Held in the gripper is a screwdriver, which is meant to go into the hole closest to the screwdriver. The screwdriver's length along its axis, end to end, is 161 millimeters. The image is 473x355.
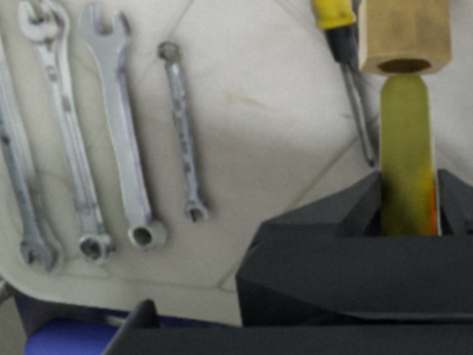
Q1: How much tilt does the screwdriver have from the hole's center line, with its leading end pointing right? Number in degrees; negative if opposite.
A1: 0
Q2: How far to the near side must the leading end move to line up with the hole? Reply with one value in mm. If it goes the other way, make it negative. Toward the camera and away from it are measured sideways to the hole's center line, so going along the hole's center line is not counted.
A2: -2.5
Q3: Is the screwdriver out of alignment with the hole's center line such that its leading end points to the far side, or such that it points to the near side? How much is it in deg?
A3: 5° to the far side
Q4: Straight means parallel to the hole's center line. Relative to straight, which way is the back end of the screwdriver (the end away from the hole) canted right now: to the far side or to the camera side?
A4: Camera side
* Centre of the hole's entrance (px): [404, 66]
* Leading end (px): [404, 77]
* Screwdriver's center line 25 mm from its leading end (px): [406, 141]
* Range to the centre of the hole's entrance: 19.8 cm
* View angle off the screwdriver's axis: 70°
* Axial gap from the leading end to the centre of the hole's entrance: 5.1 mm
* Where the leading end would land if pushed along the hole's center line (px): [404, 64]
